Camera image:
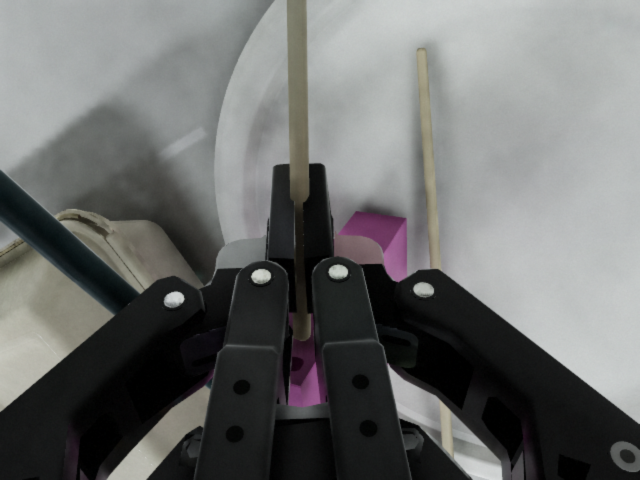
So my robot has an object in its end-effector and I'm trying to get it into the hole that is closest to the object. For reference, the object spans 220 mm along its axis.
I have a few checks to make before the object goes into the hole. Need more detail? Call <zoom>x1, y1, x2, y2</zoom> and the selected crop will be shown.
<zoom>220, 240, 370, 390</zoom>
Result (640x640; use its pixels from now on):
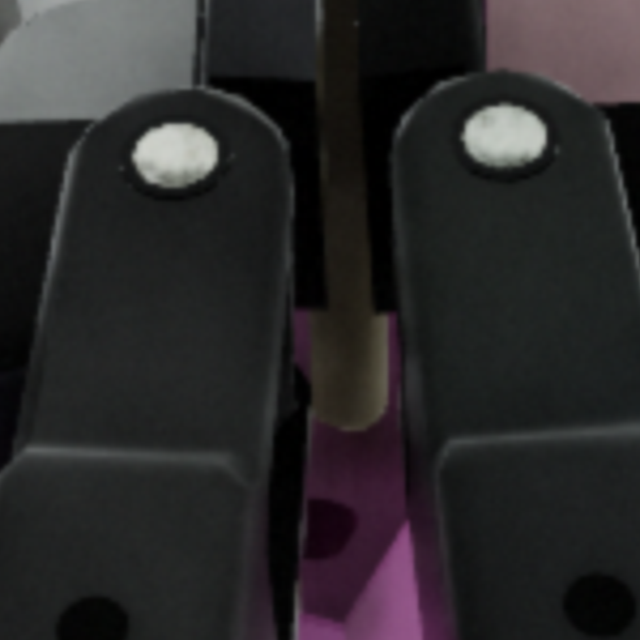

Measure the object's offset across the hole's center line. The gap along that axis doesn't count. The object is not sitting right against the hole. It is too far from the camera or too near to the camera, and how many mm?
Too far from the camera, by 9 mm.

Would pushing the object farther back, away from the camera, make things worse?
Yes

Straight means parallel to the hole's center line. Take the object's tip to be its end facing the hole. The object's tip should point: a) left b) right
b

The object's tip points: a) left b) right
a

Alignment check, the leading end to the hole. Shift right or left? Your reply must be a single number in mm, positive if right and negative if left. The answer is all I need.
-3

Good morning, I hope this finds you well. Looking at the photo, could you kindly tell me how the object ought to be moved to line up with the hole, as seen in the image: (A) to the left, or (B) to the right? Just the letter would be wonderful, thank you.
A

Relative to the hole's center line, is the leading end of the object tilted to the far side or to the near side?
near side

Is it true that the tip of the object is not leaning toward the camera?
No

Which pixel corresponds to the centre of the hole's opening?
(313, 528)

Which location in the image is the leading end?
(349, 415)

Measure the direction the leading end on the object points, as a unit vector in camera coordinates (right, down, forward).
[0.00, 0.94, 0.35]

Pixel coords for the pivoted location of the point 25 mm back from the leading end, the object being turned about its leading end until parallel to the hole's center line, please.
(309, 105)
